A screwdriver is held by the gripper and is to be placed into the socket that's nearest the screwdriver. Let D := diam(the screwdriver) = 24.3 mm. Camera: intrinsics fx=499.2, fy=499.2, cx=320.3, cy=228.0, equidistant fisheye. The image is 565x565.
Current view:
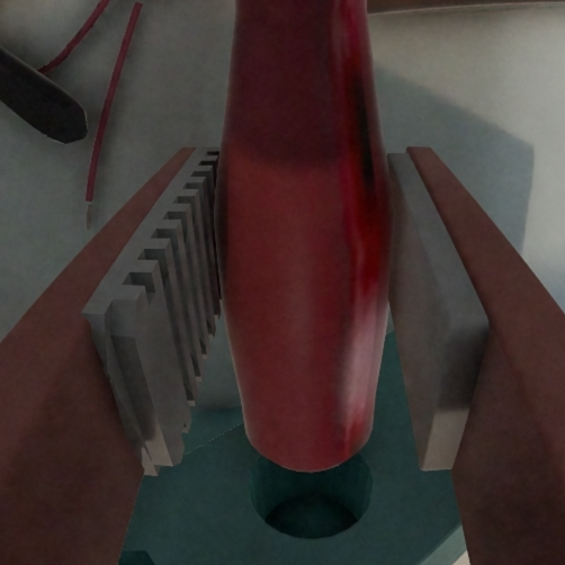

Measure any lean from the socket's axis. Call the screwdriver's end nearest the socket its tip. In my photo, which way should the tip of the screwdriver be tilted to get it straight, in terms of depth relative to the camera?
Away from the camera
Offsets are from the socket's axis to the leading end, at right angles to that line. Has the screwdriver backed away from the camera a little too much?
Yes
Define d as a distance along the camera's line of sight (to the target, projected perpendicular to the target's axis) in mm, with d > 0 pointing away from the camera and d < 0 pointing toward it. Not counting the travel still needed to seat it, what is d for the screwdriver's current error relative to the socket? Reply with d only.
1.8
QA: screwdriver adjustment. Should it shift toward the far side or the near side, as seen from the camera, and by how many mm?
Near side, 1.8 mm
